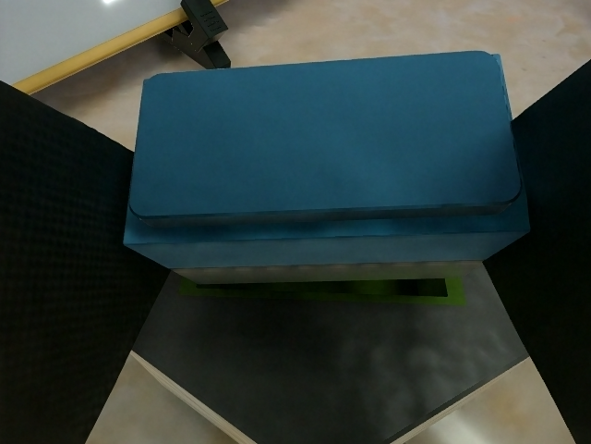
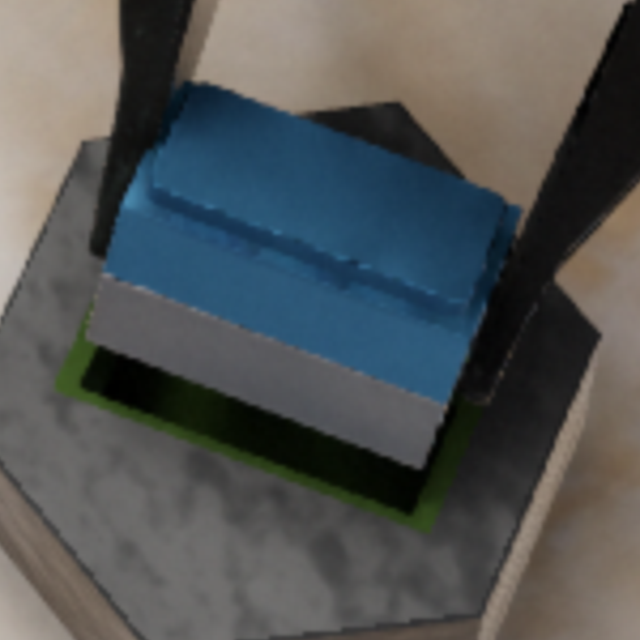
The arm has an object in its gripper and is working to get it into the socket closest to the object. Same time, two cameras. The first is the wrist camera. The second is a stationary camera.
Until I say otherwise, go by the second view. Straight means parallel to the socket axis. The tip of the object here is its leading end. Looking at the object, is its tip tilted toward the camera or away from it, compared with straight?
toward
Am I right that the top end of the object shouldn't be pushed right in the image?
Yes
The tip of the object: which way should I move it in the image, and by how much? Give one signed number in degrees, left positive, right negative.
-10°
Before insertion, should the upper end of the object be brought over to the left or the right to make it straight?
left
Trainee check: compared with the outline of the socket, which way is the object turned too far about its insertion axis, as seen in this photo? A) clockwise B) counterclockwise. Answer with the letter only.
B
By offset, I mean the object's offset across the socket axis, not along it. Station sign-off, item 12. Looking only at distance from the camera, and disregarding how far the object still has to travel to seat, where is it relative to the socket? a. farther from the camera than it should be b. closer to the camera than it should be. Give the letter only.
a
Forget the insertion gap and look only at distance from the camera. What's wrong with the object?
Too far from the camera.
